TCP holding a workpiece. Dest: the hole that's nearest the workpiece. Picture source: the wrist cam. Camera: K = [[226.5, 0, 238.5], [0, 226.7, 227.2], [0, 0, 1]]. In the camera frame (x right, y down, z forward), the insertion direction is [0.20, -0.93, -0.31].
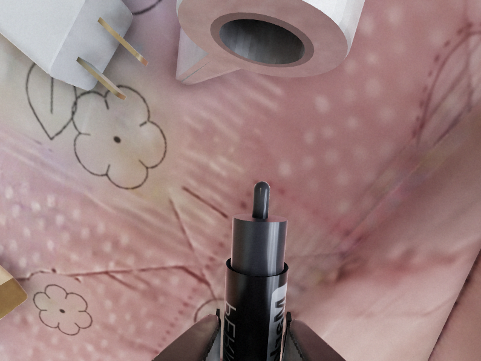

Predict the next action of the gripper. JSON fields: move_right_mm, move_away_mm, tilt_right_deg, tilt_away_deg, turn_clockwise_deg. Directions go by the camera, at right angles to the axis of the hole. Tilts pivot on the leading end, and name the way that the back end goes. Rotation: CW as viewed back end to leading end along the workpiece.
{"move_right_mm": -5.7, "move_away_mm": 2.5, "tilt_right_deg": -9, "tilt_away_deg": 6, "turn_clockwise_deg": 0}
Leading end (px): x=262, y=181
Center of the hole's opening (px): x=261, y=45
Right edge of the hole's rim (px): x=304, y=54
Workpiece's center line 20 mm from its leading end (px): x=256, y=271
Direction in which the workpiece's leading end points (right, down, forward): [0.05, -0.98, -0.20]
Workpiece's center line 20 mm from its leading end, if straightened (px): x=242, y=265
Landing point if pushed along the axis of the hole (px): x=294, y=45
